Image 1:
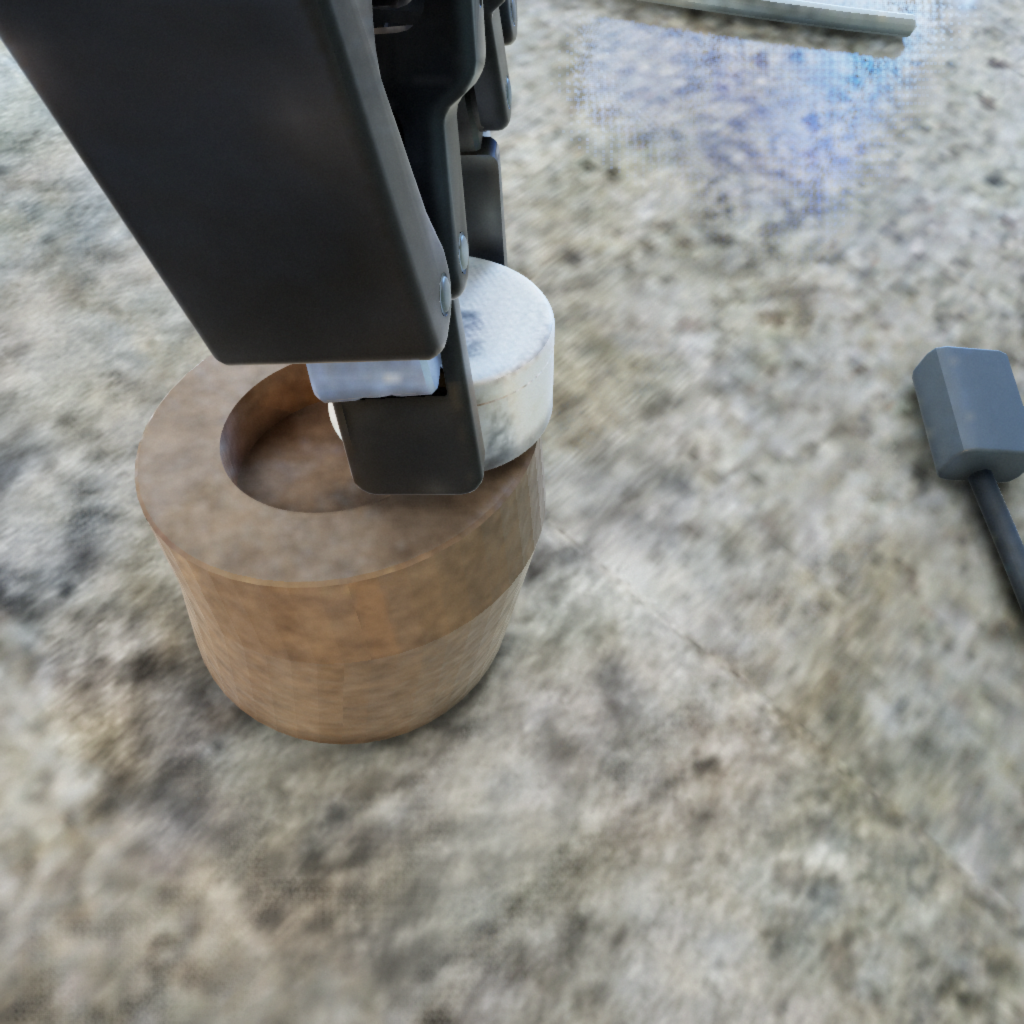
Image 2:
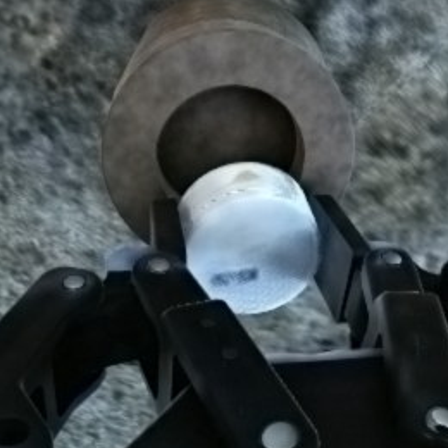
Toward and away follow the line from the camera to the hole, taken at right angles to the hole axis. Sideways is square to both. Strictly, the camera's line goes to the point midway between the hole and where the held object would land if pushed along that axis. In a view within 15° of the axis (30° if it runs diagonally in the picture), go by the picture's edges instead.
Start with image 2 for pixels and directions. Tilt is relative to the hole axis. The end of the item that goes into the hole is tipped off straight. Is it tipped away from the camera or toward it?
toward
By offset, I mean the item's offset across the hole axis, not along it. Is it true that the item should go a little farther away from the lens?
No
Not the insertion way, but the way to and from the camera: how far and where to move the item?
20 mm closer to the camera
